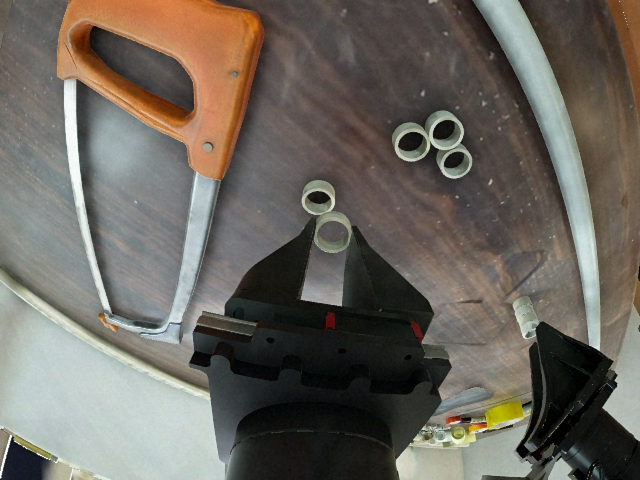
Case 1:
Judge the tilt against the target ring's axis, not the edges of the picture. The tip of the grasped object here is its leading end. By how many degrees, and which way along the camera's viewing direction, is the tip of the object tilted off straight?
18° away from the camera
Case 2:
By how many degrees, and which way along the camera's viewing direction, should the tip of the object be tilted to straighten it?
18° toward the camera
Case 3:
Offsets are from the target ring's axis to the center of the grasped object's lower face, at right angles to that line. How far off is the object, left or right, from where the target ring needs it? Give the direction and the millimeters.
9.3 mm right
